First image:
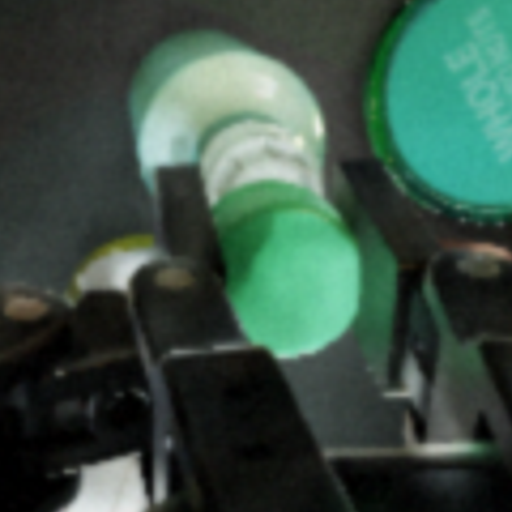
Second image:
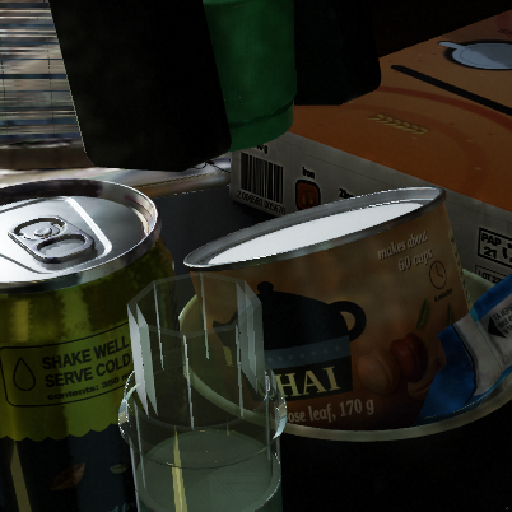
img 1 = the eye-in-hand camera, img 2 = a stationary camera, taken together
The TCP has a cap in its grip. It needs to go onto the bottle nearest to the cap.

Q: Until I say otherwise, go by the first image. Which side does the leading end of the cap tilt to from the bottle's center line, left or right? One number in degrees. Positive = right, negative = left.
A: 0
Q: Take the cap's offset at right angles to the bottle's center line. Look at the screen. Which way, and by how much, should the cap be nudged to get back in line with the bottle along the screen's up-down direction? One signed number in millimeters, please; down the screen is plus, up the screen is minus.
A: -0.9 mm
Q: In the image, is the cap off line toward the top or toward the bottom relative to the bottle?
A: Toward the bottom
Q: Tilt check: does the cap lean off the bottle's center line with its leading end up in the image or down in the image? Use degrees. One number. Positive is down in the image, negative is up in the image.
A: 1
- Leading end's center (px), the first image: x=266, y=250
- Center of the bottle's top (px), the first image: x=275, y=208
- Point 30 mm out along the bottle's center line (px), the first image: x=305, y=250
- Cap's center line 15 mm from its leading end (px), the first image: x=281, y=274
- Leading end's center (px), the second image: x=207, y=122
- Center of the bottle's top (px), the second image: x=193, y=303
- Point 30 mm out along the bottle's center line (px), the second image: x=178, y=113
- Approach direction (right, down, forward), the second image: [0.09, 0.91, 0.42]
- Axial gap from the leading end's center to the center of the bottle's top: 26.9 mm
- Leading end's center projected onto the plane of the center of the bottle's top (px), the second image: x=218, y=287
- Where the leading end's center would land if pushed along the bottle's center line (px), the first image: x=244, y=212
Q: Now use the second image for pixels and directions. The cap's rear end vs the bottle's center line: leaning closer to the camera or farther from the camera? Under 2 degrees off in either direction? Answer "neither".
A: neither
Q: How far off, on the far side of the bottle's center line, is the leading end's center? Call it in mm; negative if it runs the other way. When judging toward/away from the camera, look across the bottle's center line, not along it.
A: 4.4
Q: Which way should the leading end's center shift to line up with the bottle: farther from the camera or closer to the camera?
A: Closer
